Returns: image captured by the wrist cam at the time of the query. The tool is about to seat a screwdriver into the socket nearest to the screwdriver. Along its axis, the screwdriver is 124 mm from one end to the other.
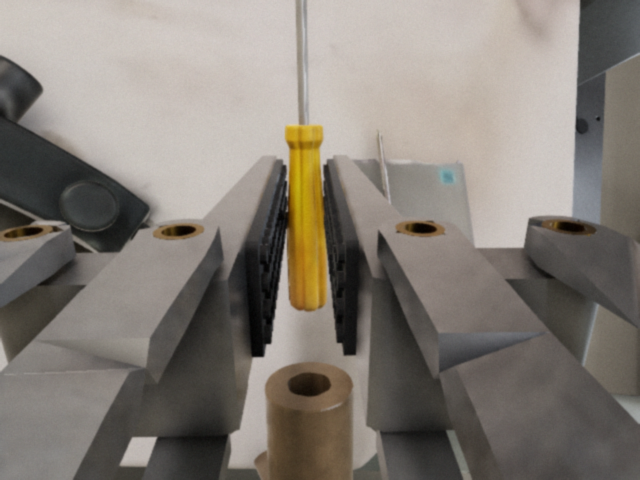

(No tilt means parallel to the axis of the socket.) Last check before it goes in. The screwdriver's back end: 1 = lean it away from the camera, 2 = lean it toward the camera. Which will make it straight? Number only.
1
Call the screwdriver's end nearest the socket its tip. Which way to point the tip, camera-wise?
Toward the camera.
